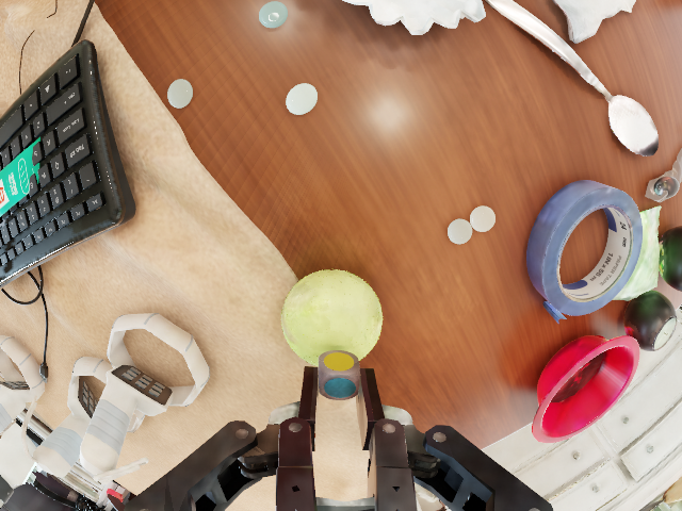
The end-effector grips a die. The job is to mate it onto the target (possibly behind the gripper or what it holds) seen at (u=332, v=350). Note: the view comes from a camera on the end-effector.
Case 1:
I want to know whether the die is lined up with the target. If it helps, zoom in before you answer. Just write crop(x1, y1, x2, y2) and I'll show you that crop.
crop(270, 300, 380, 410)
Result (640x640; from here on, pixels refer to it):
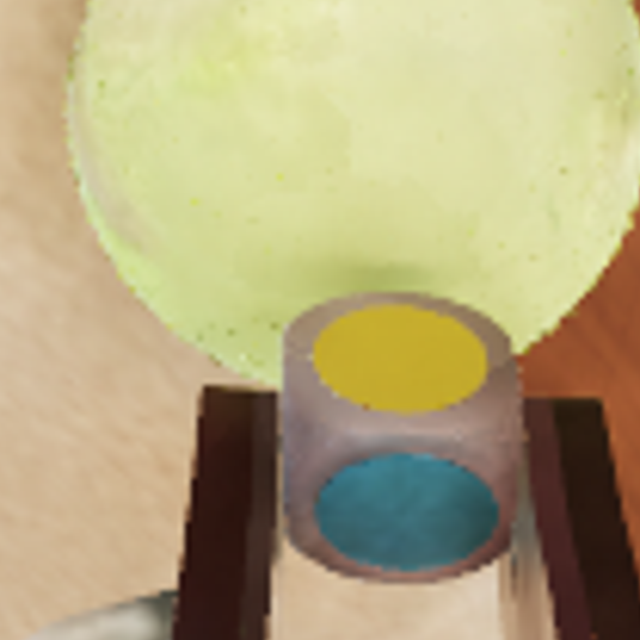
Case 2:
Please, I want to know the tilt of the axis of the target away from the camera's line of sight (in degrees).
38
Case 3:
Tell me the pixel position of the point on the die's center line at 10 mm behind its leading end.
[394, 443]
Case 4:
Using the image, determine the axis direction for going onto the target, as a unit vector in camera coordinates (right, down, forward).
[-0.03, -0.37, 0.93]
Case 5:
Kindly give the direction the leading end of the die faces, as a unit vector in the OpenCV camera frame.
[-0.04, -0.37, 0.93]
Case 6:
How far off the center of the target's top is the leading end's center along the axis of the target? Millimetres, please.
13 mm
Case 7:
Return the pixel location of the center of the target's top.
[360, 292]
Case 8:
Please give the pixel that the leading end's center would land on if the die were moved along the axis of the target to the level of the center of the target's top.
[388, 277]
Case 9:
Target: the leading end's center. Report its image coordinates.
[391, 367]
